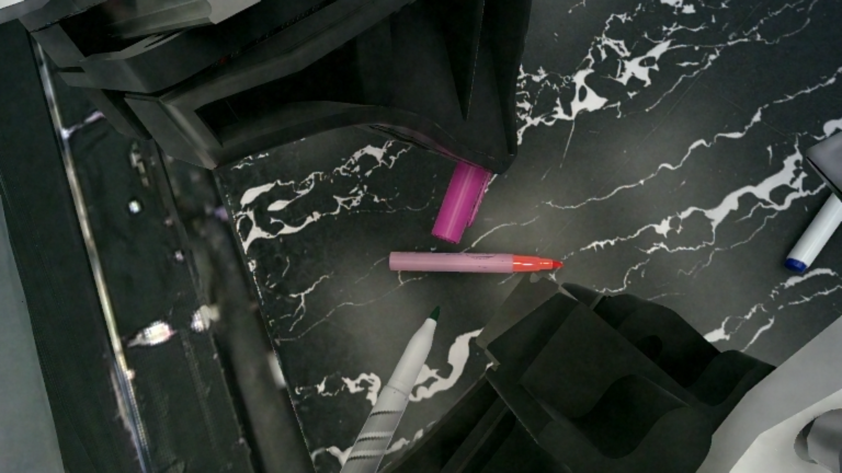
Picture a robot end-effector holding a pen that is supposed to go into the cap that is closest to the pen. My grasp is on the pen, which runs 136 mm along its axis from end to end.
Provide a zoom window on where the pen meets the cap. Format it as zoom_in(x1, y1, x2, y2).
zoom_in(360, 220, 540, 400)
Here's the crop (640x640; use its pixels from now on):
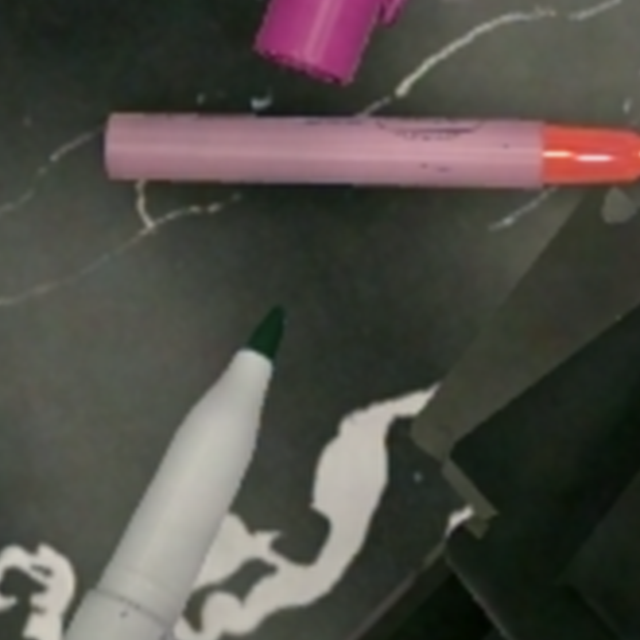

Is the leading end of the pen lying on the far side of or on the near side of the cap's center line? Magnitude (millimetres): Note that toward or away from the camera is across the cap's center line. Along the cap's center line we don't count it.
Hard to tell from this view: somewhere between 5.0 mm to the far side and 25.0 mm to the far side. I'd look again from closer, or from another side.

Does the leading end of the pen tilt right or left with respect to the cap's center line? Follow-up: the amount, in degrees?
5 deg right

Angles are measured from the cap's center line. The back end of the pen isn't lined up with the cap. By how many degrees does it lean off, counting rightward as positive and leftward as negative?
-5°

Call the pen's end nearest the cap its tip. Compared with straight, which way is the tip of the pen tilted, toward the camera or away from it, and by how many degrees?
Away from the camera, 27°

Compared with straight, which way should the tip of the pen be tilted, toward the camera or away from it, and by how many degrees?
Toward the camera, 27°
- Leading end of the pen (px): (281, 306)
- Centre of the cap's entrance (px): (301, 66)
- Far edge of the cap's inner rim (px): (301, 70)
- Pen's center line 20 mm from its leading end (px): (202, 469)
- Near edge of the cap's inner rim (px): (301, 62)
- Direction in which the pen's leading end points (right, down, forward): [0.43, -0.75, 0.50]
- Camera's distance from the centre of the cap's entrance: 16.8 cm
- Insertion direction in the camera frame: [0.36, -0.93, 0.07]
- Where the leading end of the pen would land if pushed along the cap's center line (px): (361, 95)
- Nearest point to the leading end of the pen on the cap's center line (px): (218, 286)
